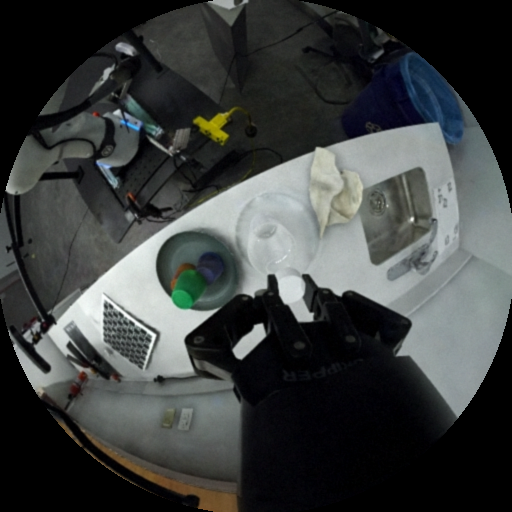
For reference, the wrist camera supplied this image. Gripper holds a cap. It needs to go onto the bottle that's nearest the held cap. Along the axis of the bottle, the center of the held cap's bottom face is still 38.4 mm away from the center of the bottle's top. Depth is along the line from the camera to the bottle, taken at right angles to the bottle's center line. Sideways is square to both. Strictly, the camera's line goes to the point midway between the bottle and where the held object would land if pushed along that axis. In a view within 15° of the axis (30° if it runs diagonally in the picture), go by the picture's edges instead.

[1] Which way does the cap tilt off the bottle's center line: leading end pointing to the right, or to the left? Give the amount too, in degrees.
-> 1° right
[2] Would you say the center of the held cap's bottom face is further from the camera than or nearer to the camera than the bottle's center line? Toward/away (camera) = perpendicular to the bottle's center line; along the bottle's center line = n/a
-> Further
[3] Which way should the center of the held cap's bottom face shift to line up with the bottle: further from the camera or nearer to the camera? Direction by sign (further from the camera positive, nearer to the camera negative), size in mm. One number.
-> -4.4
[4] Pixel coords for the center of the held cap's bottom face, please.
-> [287, 280]
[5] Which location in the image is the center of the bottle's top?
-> [276, 264]
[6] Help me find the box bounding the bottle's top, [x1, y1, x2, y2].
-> [262, 250, 290, 276]
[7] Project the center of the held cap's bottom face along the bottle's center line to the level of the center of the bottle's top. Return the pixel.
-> [281, 266]
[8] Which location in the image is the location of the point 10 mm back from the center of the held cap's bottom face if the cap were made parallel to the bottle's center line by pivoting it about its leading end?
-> [288, 285]
